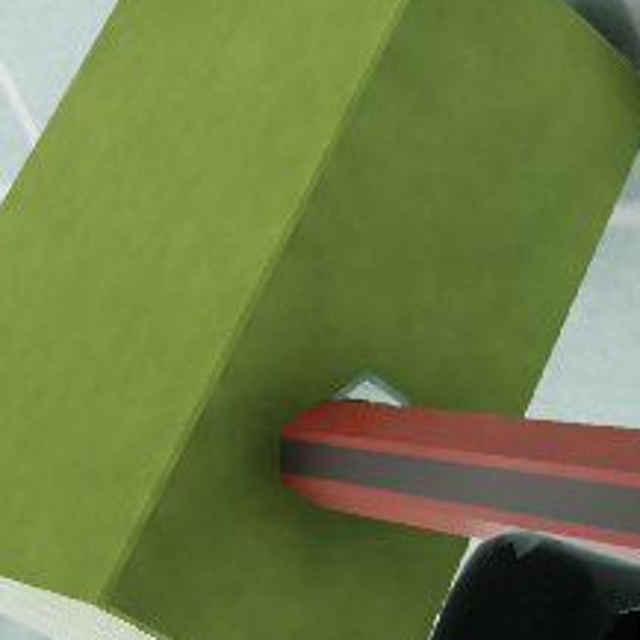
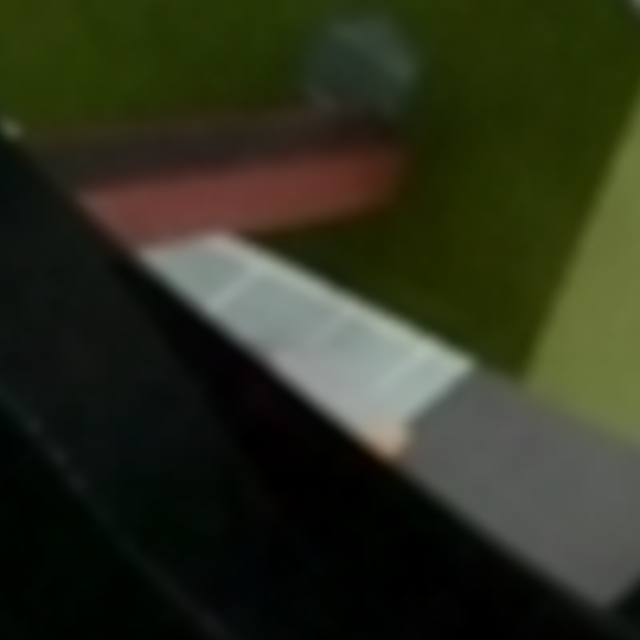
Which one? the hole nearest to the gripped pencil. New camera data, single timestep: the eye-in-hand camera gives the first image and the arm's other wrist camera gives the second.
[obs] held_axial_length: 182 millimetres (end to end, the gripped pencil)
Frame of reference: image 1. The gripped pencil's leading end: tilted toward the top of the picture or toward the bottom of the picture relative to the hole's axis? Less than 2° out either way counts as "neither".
neither
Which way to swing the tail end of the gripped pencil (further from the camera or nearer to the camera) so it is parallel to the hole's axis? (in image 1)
Further
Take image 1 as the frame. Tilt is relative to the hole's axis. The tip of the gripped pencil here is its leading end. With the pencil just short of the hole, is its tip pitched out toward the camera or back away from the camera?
Back away from the camera
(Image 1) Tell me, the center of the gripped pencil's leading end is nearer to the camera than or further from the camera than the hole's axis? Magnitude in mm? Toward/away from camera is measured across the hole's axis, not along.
6 mm nearer
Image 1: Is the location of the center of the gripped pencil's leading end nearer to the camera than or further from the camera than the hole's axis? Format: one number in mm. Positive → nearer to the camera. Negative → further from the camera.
6
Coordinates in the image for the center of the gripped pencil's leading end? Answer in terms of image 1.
[322, 452]
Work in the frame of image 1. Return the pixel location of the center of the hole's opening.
[364, 436]
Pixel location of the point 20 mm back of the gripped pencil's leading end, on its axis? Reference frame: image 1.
[457, 472]
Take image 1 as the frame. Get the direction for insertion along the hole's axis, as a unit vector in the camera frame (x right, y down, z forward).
[-0.70, 0.01, 0.71]
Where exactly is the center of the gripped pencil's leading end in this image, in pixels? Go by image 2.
[357, 156]
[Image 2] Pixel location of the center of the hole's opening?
[358, 73]
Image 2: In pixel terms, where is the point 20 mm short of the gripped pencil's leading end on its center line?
[260, 170]
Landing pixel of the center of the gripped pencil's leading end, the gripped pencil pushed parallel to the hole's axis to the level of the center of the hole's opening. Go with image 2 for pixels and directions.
[370, 165]
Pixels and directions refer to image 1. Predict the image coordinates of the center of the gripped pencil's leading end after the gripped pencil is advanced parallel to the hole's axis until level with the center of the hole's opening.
[294, 447]
